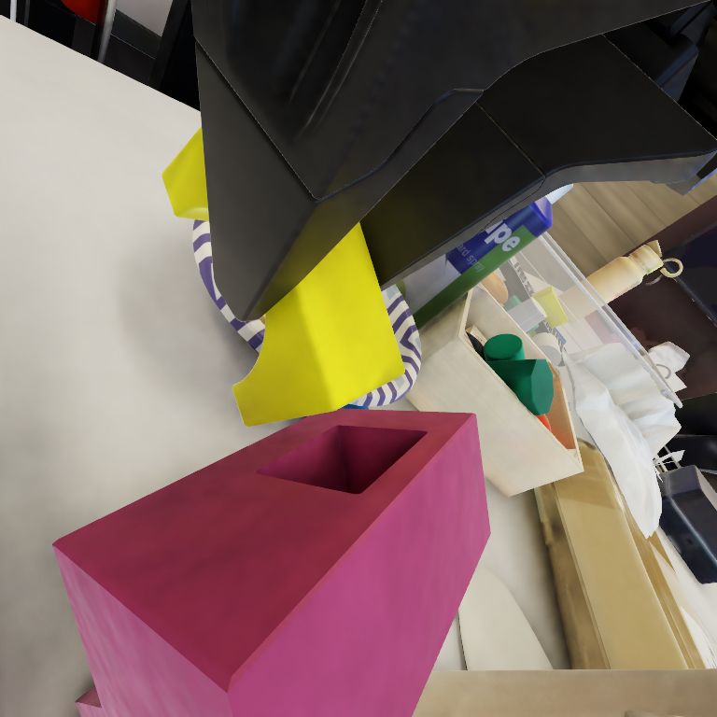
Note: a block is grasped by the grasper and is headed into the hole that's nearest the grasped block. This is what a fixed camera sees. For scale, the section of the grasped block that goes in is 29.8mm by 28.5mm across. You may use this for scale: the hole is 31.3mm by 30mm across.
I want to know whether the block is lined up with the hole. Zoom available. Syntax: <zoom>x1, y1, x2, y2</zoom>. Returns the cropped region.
<zoom>140, 240, 500, 600</zoom>
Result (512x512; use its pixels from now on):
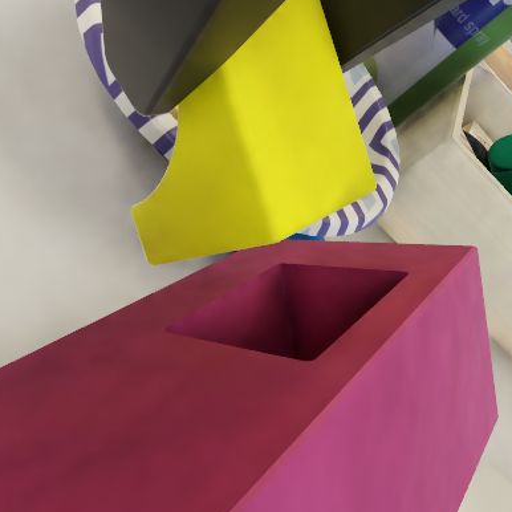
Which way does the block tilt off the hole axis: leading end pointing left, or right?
right
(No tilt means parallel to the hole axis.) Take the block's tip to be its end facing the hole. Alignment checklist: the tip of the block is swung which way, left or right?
right
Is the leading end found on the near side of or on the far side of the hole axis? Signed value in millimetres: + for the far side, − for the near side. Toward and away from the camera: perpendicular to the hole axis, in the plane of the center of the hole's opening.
1
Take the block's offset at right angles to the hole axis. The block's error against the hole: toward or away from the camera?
Away
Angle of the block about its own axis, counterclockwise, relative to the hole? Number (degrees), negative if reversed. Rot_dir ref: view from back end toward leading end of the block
1
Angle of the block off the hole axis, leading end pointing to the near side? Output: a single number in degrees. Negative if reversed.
6
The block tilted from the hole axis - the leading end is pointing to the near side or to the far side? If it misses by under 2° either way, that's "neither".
near side
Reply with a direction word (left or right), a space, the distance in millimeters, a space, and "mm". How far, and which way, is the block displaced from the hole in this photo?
left 2 mm
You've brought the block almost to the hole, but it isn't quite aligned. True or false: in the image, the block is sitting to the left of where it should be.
True
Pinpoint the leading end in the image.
(268, 227)
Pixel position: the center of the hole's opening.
(291, 300)
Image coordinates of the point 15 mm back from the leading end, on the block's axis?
(241, 141)
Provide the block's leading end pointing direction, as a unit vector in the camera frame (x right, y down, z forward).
[0.30, 0.95, 0.03]
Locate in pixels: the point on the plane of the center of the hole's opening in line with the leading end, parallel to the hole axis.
(281, 299)
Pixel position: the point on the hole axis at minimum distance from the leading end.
(278, 227)
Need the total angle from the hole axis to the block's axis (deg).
10
